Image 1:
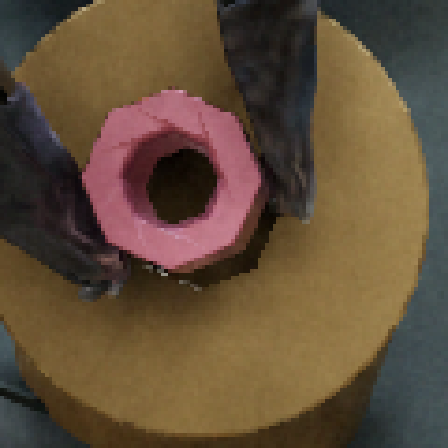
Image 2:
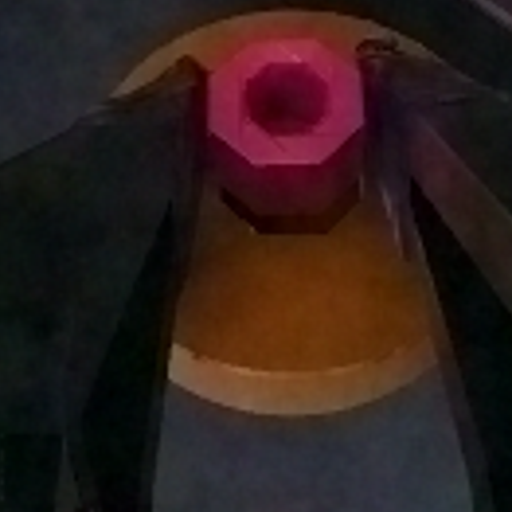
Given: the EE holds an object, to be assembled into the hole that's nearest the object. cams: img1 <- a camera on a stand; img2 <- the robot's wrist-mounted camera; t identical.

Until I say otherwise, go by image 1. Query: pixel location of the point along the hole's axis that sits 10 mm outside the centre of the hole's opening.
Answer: (187, 203)
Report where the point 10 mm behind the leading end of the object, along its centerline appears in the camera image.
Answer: (175, 181)
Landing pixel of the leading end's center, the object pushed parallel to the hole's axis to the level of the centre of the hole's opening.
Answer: (197, 195)
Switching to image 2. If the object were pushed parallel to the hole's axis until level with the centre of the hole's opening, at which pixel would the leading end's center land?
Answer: (288, 183)
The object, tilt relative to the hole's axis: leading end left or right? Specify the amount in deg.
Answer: 0 degrees
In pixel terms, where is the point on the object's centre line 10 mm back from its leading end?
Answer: (286, 112)
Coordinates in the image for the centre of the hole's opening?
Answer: (291, 173)
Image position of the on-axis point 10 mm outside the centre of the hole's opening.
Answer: (290, 135)
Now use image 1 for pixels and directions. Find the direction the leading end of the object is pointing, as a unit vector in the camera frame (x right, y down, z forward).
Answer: [0.01, -0.05, 1.00]
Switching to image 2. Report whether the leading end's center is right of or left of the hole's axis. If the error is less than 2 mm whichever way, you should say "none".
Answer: none
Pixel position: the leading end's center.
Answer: (287, 153)
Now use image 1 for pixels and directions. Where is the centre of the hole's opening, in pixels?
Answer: (199, 209)
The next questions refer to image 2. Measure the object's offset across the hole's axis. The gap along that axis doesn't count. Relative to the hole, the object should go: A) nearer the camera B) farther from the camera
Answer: B
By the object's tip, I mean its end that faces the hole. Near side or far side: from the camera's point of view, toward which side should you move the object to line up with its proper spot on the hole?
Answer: Far side
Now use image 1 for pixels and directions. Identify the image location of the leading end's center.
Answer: (188, 189)
